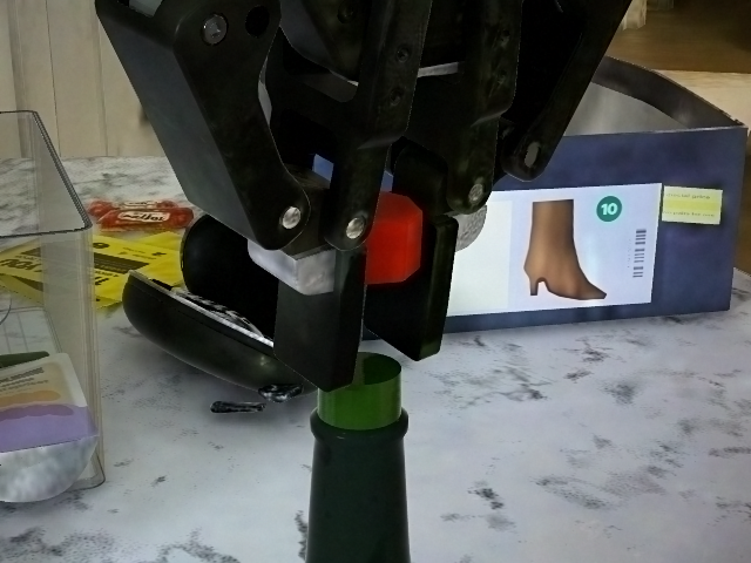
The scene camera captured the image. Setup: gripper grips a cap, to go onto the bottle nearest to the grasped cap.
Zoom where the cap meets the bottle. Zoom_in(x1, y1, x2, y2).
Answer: zoom_in(250, 170, 510, 430)
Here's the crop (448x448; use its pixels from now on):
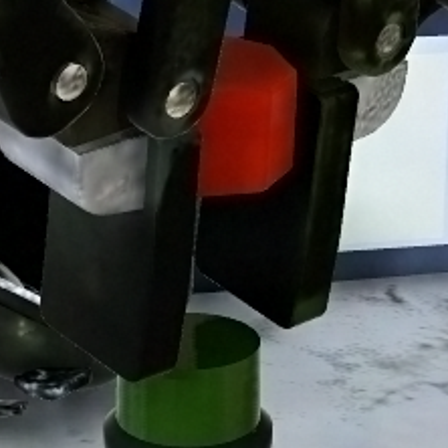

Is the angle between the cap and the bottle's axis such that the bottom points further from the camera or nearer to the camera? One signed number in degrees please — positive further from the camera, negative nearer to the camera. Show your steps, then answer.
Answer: Bottom at [201, 160]
10 mm back along its center line: [205, 92]
If it were straight, that would be at [201, 90]
The difference has a component of 1.7 px nearer to the camera
At about 2.23 px/mm, that's 1.7 / 2.23 = 0.8 mm
Its tail end leans asin(0.8 / 10) = 5° that way, so its bottom points further from the camera
So: 5

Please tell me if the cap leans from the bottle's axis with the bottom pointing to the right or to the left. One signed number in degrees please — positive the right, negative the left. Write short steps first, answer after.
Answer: Bottom at [201, 160]
10 mm back along its center line: [205, 92]
If it were straight, that would be at [201, 90]
The difference has a component of 4.8 px to the right
At about 7.47 px/mm, that's 4.8 / 7.47 = 0.6 mm
Its tail end leans asin(0.6 / 10) = 3° that way, so its bottom points to the left
So: -3

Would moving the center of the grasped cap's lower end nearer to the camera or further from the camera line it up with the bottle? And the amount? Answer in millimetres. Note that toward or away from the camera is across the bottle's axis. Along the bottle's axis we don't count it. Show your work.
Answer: Bottom at [201, 160], bottle at [189, 340]
Gap along the axis ≈ 27.0 mm
Pushed straight on, it lands at [200, 343]
Its miss has a component of 3.7 px nearer to the camera
Scale that way ≈ 2.86 px/mm
Offset = 3.7 / 2.86 = 1.3 mm
So: Further, 1.3 mm

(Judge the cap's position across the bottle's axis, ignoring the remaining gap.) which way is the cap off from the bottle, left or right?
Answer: right
